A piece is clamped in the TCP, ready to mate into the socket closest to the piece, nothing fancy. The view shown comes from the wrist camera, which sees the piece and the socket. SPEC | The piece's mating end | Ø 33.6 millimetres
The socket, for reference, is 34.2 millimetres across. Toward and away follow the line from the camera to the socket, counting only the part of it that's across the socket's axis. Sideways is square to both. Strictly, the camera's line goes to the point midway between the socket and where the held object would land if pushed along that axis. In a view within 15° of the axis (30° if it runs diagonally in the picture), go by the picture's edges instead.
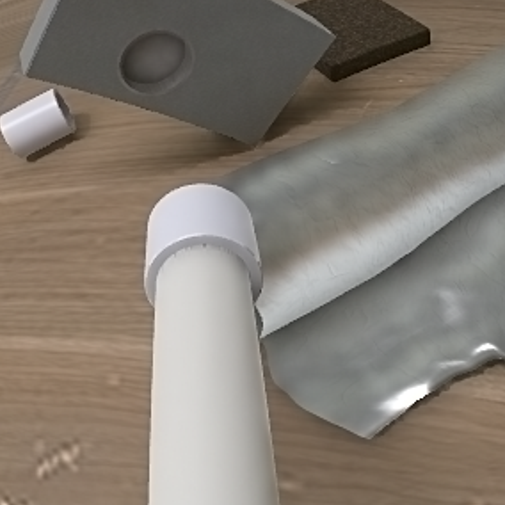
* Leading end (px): [200, 228]
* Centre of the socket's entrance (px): [156, 62]
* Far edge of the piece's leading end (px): [218, 267]
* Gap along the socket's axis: 120 mm
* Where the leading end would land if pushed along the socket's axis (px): [124, 71]
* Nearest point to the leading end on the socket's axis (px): [245, 215]
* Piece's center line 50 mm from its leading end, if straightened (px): [253, 346]
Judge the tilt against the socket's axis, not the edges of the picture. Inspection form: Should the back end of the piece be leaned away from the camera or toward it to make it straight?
The back end should be leaned 15° away from the camera.
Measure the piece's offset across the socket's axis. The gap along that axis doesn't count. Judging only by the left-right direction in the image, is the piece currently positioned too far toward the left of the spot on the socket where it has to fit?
Yes
